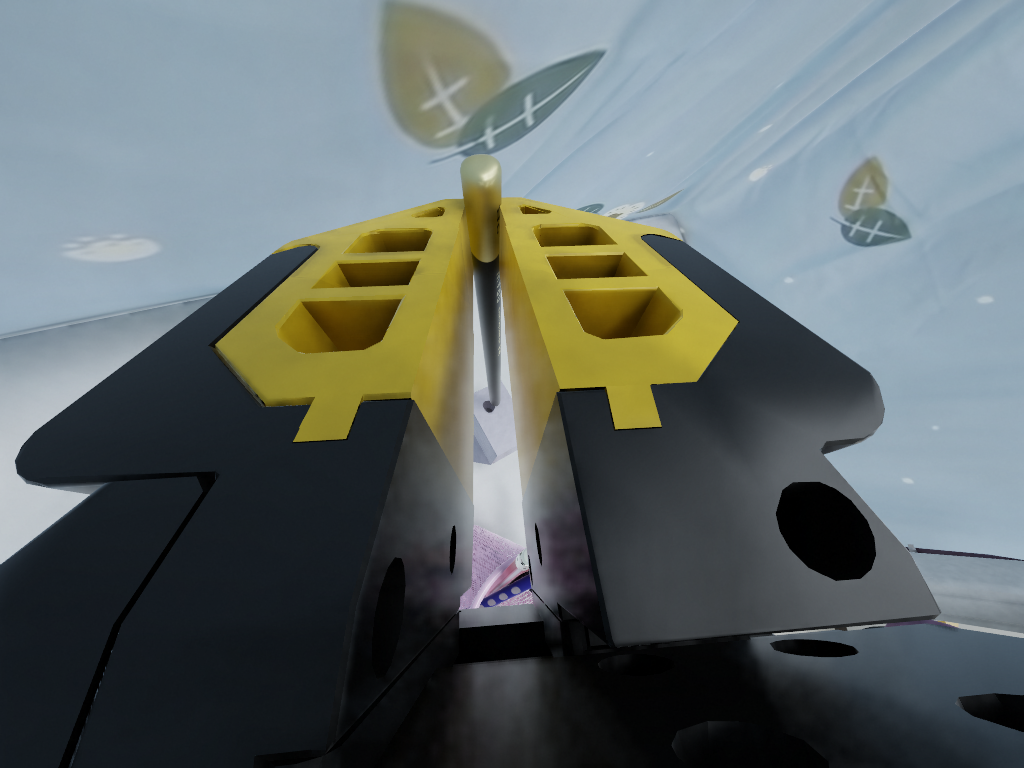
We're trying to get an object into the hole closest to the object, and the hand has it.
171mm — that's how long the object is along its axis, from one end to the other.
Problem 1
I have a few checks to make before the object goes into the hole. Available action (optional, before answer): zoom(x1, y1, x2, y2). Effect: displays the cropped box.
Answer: zoom(440, 360, 540, 460)
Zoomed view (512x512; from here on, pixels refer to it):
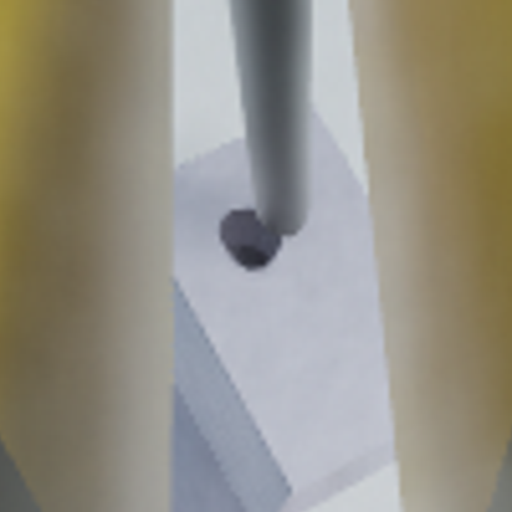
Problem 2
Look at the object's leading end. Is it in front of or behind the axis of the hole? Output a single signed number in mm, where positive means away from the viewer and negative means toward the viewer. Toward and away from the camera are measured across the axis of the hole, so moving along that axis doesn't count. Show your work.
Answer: Leading end at [283, 208], hole at [252, 236]
Gap along the axis ≈ 25.3 mm
Pushed straight in, it lands at [258, 270]
Its miss has a component of 29.1 px toward the viewer
Scale that way ≈ 6.75 px/mm
Offset = 29.1 / 6.75 = 4.3 mm
So: -4.3
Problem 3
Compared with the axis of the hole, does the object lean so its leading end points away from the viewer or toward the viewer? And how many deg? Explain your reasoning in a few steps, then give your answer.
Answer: Leading end at [283, 208]
50 mm back along its center line: [276, 91]
If it were straight, that would be at [350, 41]
The difference has a component of 69.8 px toward the viewer
At about 9.01 px/mm, that's 69.8 / 9.01 = 7.7 mm
Its rear end leans asin(7.7 / 50) = 9° that way, so its leading end points away from the viewer
So: away, 9°
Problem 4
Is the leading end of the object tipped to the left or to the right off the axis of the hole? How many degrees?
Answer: right, 6°
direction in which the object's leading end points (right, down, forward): [-0.03, 0.28, 0.96]
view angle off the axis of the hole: 20°
